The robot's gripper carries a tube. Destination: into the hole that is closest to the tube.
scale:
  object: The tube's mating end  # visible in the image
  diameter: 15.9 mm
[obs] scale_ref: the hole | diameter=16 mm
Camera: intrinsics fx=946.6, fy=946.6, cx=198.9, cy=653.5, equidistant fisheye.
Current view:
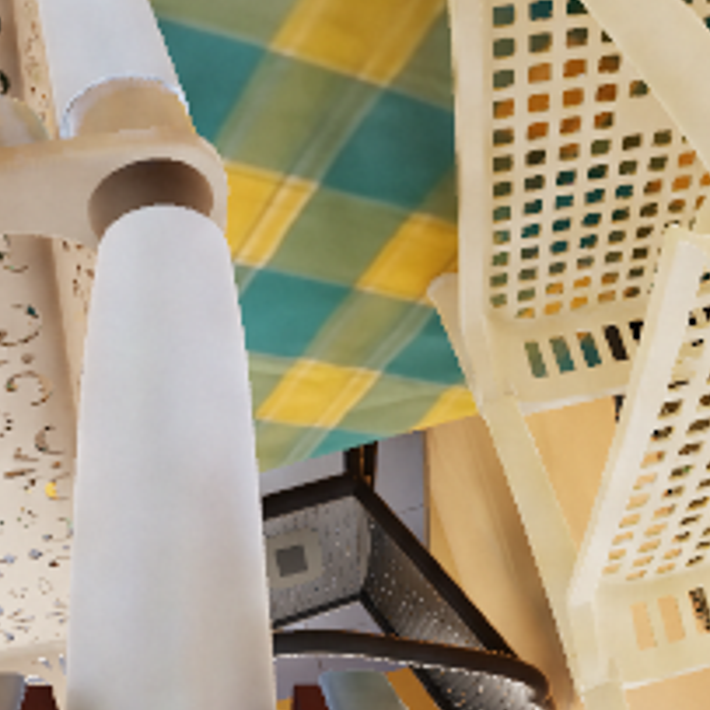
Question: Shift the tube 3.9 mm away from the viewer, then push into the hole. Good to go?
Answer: Not yet. Swing the tube's back end 8 degrees to the right and 6 degrees away from the viewer, pivoting on its leading end. Then make that move, and slide it straight in.
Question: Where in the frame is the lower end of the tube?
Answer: (163, 254)
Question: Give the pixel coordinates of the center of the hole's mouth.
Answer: (150, 207)
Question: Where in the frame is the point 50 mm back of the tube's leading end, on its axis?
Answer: (168, 636)
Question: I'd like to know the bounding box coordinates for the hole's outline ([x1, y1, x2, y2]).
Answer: [86, 157, 213, 252]
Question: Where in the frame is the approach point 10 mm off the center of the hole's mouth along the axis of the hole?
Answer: (163, 259)
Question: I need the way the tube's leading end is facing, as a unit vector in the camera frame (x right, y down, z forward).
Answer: [-0.03, -0.89, 0.45]
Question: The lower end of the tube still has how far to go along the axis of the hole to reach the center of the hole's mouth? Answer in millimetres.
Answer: 13.2 mm
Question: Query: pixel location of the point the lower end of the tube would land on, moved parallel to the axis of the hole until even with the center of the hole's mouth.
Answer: (146, 184)
